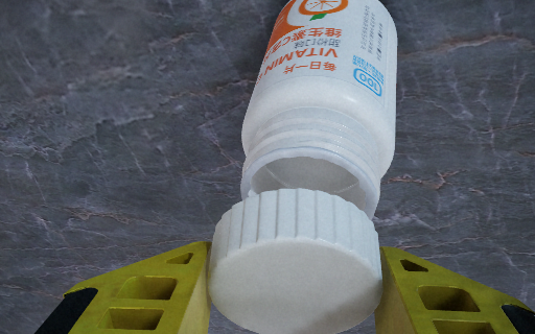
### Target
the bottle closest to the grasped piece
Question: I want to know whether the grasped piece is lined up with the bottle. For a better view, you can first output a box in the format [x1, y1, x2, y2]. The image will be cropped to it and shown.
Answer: [190, 84, 440, 334]
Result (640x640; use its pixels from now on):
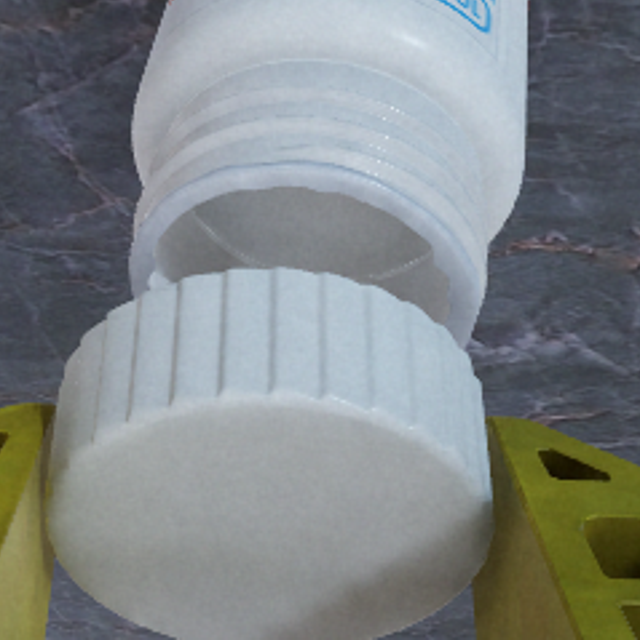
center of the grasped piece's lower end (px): (269, 414)
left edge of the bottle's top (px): (124, 267)
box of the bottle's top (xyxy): [127, 167, 481, 410]
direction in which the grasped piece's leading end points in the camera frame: [0.05, -0.69, 0.73]
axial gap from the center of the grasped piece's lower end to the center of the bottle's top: 11 mm
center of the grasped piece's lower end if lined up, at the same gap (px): (285, 380)
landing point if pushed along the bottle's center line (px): (283, 333)
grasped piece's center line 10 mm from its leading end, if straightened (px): (254, 497)
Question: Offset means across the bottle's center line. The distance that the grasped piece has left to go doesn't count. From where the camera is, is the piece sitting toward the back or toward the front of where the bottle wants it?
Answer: back
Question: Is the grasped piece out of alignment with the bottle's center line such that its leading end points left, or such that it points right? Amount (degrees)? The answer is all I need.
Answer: left, 7.1 deg
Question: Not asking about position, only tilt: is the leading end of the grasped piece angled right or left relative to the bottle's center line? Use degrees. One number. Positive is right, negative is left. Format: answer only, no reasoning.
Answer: -7.1
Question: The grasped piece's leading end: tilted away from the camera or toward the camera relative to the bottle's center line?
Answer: away
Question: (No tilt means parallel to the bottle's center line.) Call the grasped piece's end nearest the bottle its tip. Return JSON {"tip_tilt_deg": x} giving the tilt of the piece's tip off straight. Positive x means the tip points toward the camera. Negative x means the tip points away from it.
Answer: {"tip_tilt_deg": -1.8}
